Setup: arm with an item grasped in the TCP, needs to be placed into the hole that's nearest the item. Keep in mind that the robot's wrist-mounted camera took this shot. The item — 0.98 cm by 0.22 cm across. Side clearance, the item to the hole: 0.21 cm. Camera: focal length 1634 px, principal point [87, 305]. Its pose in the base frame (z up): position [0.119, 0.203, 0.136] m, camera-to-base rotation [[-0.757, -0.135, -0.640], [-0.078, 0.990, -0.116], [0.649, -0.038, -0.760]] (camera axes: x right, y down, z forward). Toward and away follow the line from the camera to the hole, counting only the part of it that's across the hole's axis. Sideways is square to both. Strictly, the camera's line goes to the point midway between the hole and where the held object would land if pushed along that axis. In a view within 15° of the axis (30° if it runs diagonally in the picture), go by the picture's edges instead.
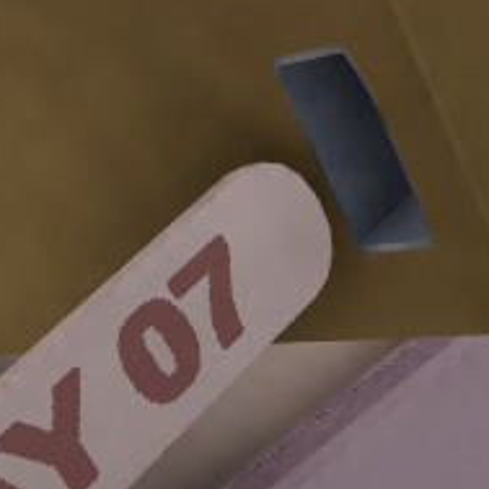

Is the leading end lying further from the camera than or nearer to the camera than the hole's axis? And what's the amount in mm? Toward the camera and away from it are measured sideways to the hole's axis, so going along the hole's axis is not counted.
4 mm further
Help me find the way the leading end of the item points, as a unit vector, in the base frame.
[-0.75, -0.66, -0.01]
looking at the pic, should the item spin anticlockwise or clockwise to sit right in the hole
clockwise
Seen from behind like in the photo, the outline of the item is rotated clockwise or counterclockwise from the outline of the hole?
counterclockwise
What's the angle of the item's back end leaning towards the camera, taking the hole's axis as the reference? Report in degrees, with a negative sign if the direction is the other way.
0
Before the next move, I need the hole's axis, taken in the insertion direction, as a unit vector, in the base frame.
[-0.75, -0.66, 0.00]
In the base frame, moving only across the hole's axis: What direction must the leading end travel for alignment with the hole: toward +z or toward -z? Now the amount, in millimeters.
3 mm +z
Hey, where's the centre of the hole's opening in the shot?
[355, 152]
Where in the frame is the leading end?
[308, 200]
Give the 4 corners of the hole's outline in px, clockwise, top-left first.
[275, 66], [350, 50], [434, 239], [359, 246]
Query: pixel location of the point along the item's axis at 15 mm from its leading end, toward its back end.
[176, 326]
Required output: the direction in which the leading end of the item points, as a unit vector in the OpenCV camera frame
[0.62, -0.55, 0.56]
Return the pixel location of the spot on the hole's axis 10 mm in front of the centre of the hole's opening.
[270, 233]
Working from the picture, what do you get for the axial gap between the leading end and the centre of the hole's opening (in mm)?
3
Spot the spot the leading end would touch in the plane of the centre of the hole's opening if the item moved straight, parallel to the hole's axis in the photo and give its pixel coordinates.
[329, 180]
